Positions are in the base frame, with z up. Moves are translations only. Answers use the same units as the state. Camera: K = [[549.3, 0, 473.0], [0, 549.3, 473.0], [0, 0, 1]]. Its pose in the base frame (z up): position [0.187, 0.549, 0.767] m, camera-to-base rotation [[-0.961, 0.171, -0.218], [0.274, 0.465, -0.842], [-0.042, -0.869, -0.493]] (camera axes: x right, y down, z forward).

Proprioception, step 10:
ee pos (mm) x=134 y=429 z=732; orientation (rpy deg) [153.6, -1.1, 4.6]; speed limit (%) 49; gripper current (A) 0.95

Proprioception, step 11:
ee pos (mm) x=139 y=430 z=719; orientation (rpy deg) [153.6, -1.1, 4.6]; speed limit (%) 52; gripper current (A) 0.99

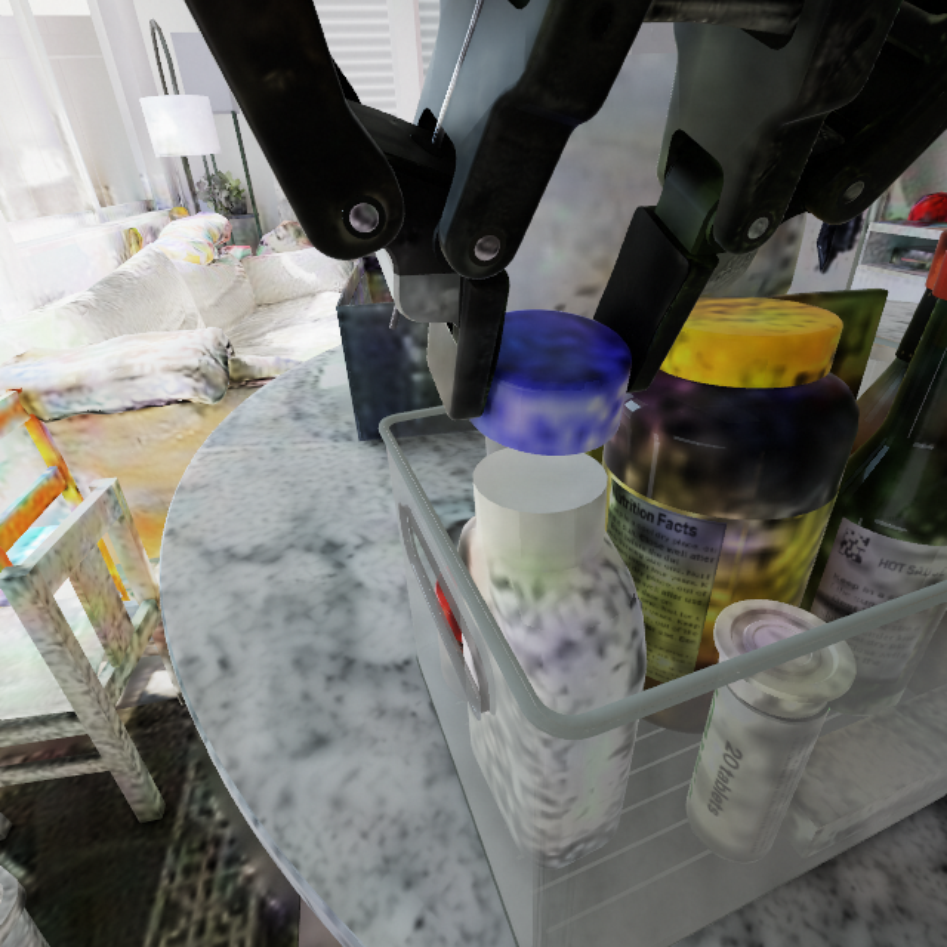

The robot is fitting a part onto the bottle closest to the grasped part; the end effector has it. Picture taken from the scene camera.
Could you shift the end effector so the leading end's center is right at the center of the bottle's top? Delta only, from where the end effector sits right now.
x=0 y=0 z=-19
